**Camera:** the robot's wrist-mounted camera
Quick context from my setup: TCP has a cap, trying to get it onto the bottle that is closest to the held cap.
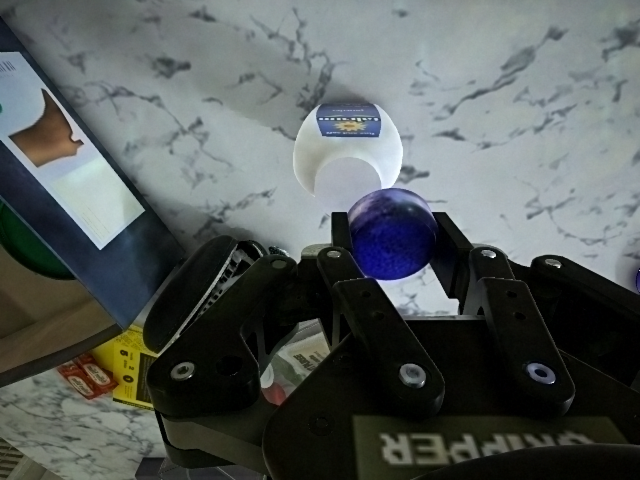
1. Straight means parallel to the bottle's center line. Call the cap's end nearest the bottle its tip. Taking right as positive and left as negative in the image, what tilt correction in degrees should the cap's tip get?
3°
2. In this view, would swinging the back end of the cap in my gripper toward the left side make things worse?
No
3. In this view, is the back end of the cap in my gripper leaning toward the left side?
No
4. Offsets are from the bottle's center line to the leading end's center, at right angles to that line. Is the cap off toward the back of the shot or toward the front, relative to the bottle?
Toward the back
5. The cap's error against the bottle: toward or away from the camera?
Away
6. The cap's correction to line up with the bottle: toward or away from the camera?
Toward
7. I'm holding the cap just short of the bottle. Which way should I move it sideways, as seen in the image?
Left.
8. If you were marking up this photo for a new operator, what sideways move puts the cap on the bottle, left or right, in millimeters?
Left, 17.2 mm
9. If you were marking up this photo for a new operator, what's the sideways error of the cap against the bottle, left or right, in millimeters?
Right, 17.2 mm
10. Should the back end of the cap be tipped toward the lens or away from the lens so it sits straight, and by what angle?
Toward the lens, 7°
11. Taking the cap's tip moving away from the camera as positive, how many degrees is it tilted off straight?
-7°
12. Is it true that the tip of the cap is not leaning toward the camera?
No
